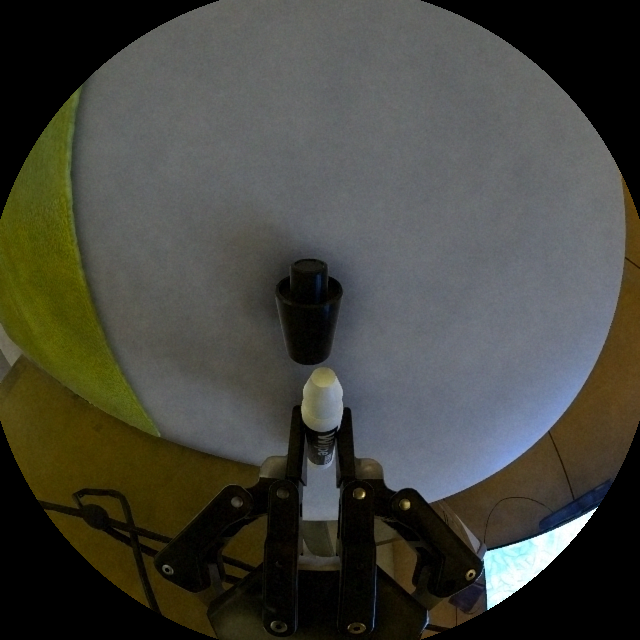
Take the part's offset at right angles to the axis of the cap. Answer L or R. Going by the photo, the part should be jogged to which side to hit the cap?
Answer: L

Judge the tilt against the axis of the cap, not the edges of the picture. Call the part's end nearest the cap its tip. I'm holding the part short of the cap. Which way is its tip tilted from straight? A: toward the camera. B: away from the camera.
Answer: A

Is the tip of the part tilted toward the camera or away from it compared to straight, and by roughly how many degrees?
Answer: Toward the camera, 4°

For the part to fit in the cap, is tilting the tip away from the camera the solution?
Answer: Yes

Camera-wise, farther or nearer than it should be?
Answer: Nearer

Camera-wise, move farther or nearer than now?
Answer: Farther
